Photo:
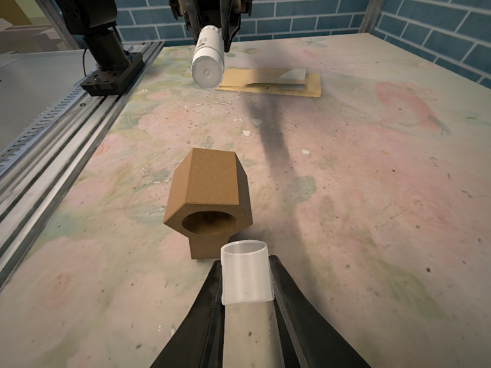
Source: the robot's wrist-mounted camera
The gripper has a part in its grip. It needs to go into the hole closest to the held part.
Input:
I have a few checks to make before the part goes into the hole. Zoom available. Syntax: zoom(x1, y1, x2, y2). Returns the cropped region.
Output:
zoom(190, 150, 370, 330)
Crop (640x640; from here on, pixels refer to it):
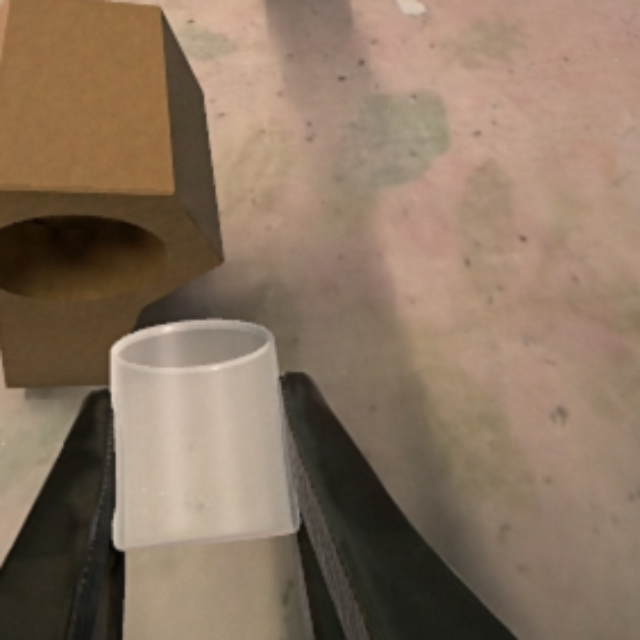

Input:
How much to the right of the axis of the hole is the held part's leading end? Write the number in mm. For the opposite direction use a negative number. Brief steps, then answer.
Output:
Leading end at [192, 346], hole at [72, 262]
Gap along the axis ≈ 13.2 mm
Pushed straight in, it lands at [186, 268]
Its miss has a component of 112.9 px right
Scale that way ≈ 6.06 px/mm
Offset = 112.9 / 6.06 = 18.6 mm
Answer: 18.6

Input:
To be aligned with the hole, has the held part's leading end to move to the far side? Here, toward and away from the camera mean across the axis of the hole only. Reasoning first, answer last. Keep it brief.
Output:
Leading end at [192, 346], hole at [72, 262]
Gap along the axis ≈ 13.2 mm
Pushed straight in, it lands at [186, 268]
Its miss has a component of 10.8 px to the far side
Scale that way ≈ 2.61 px/mm
Offset = 10.8 / 2.61 = 4.1 mm
Answer: No

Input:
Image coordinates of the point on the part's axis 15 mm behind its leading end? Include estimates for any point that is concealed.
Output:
[200, 453]

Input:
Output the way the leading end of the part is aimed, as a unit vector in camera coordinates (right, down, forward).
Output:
[-0.08, -0.81, 0.59]

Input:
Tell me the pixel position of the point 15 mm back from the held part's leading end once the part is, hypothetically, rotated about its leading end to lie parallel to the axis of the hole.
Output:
[201, 453]

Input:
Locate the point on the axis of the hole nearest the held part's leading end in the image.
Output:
[69, 345]
